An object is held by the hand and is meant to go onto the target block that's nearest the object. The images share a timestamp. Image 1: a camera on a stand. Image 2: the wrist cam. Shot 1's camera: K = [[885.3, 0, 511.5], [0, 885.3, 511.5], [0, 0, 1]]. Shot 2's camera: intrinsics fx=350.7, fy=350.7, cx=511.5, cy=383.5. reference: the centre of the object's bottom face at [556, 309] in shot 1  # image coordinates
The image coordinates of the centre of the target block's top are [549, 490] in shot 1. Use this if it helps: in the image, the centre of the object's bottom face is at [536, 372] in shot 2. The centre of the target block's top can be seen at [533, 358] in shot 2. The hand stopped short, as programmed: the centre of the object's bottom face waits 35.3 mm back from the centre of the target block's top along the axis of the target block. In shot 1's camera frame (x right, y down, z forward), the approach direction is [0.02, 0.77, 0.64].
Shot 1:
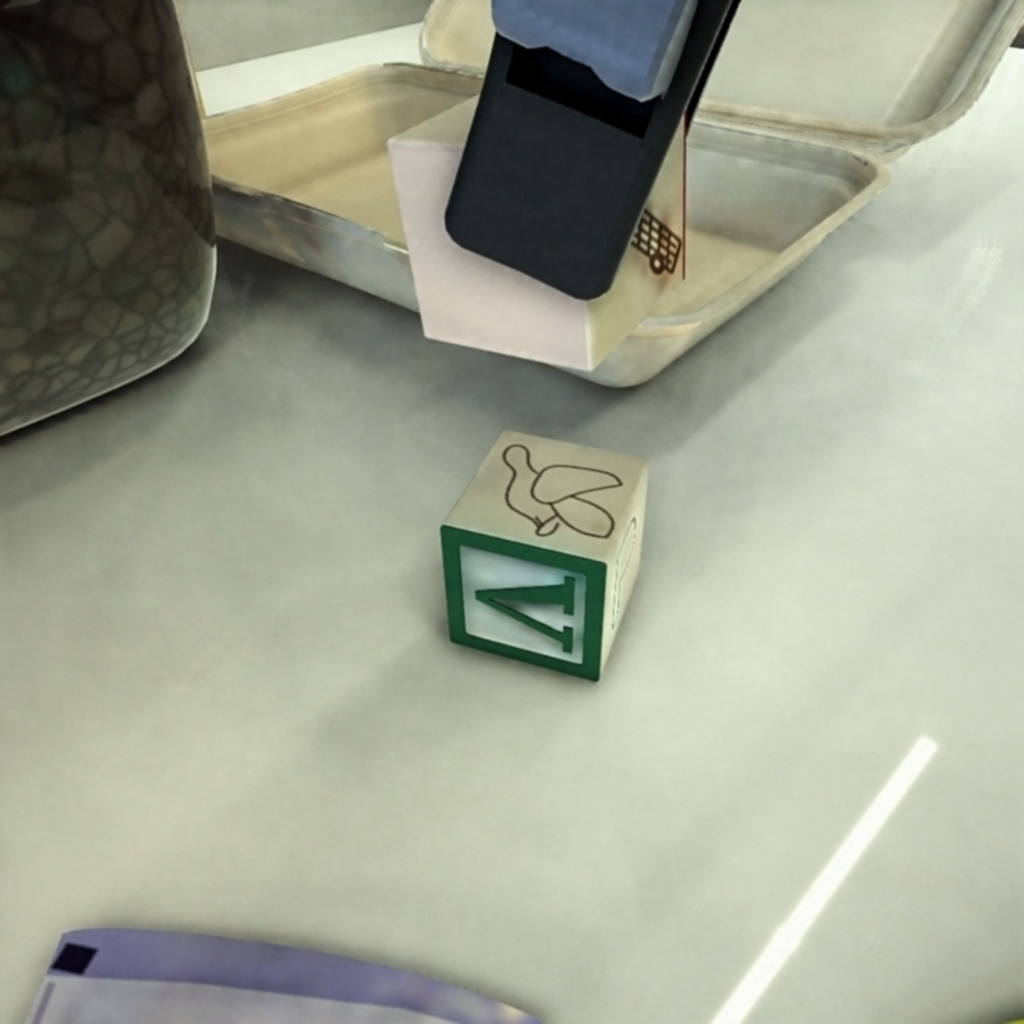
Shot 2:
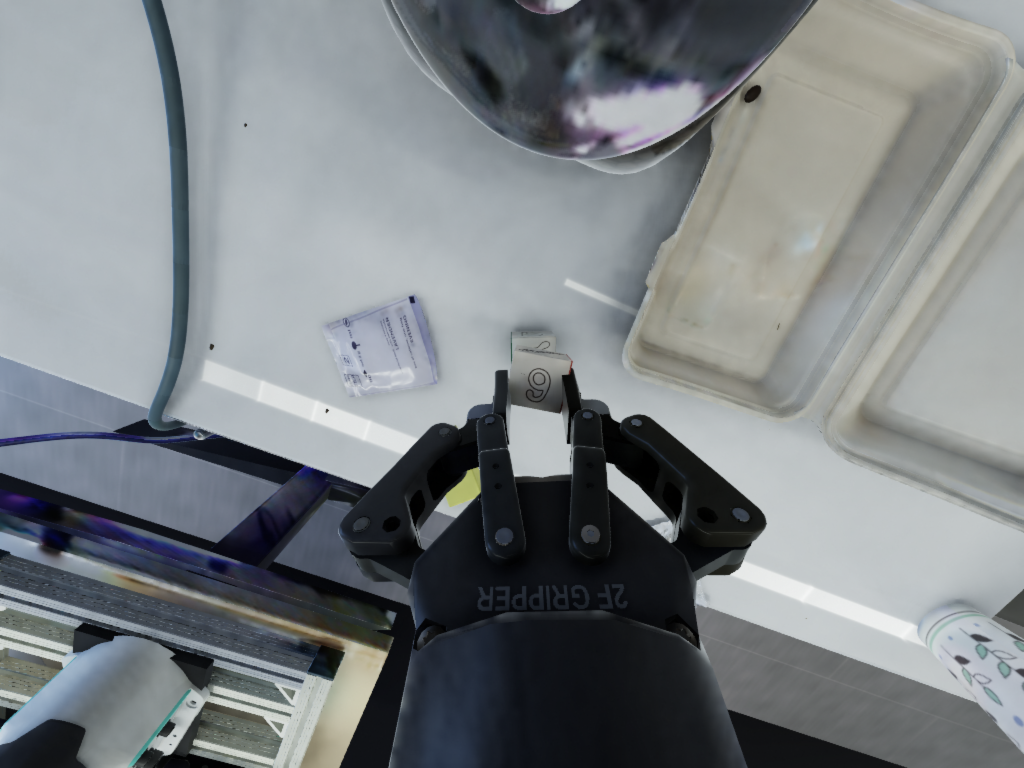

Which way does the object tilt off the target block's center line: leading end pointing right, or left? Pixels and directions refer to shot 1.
right

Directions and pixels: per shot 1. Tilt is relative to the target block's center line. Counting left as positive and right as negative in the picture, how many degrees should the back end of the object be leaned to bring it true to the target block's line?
-6°

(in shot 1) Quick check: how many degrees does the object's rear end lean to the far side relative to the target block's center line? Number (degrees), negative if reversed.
1

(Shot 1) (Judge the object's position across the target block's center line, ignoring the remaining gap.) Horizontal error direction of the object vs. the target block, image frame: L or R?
R

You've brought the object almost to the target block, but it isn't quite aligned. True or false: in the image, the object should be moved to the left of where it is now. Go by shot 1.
True

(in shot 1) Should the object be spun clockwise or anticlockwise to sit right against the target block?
anticlockwise

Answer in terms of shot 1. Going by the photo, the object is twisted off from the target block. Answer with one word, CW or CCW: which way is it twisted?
CW
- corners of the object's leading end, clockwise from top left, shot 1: [422, 339], [529, 258], [685, 280], [592, 374]
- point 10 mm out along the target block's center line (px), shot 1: [550, 444]
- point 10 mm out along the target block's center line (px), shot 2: [534, 361]
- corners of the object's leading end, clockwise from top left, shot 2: [515, 344], [566, 354], [556, 400], [506, 391]
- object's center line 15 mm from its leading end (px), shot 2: [537, 377]
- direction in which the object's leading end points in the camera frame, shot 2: [0.03, -0.20, 0.98]
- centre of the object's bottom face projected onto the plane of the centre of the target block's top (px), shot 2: [533, 359]
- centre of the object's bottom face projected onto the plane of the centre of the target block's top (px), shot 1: [554, 490]
